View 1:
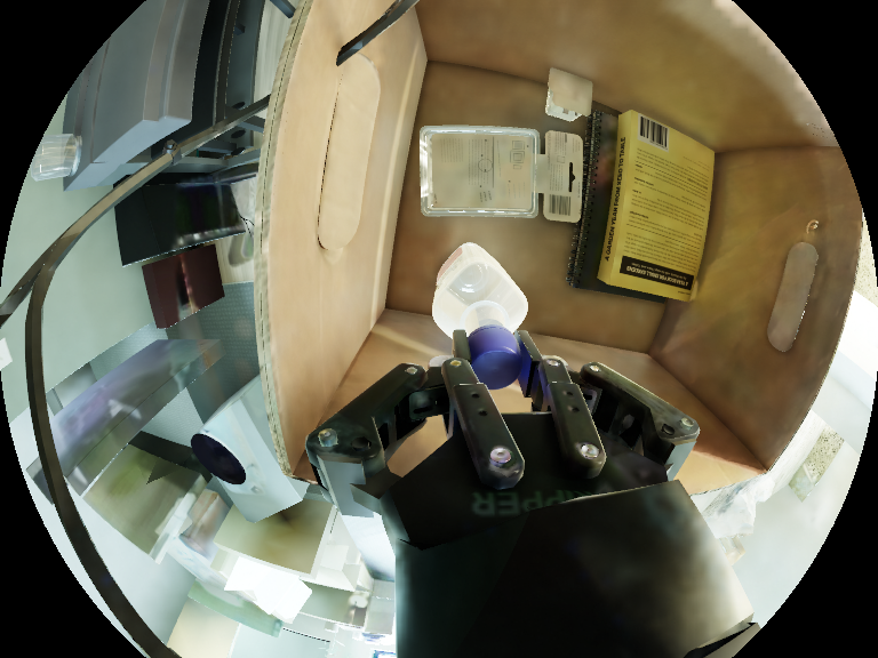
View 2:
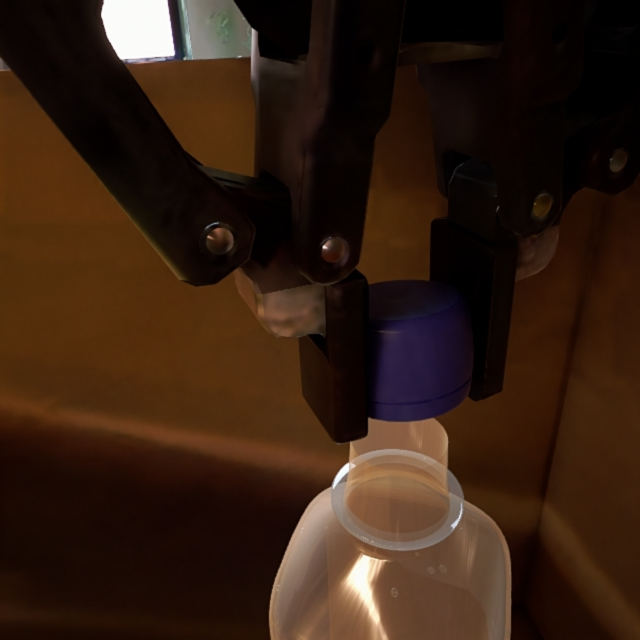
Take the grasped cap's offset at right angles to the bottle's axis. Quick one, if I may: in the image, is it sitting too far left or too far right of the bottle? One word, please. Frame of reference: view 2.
right
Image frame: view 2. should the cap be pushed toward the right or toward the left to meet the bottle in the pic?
toward the left
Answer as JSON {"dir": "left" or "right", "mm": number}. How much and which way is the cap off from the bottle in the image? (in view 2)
{"dir": "right", "mm": 1}
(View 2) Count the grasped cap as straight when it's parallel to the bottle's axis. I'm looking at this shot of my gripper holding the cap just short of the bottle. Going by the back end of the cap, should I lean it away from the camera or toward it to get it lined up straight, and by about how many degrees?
Toward the camera, 7°
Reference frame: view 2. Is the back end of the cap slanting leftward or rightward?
It slants leftward.
